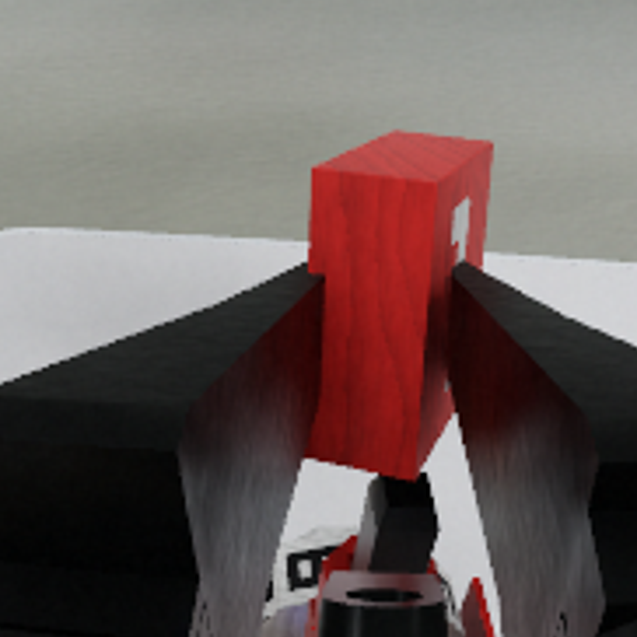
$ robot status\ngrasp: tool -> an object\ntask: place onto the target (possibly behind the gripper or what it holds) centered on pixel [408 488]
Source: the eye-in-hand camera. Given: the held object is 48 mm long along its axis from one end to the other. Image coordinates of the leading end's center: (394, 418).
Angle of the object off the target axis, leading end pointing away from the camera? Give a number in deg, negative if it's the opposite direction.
-16
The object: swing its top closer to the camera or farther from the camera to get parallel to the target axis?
Closer
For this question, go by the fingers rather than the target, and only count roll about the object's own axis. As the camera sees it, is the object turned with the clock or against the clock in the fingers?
with
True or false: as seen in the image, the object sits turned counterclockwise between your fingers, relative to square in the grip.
False
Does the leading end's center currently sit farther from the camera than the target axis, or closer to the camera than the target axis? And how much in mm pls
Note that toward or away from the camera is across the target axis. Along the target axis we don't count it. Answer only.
4.8 mm farther
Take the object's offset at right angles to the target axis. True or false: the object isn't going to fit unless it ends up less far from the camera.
True
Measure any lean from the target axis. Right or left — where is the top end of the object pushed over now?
It is pushed over to the left.
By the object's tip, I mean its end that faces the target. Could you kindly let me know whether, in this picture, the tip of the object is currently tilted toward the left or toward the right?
The tip is tilted toward the right.
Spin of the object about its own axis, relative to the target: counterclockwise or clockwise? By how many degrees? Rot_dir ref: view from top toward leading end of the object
23° clockwise
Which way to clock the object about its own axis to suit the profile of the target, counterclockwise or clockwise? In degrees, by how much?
23° counterclockwise
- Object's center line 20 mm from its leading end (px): (401, 314)
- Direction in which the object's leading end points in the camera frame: [-0.07, 0.94, 0.33]
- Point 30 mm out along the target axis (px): (438, 366)
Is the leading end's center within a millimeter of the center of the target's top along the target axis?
No
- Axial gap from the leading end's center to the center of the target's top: 11.9 mm
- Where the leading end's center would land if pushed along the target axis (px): (385, 463)
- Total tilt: 18°
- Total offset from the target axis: 7.2 mm
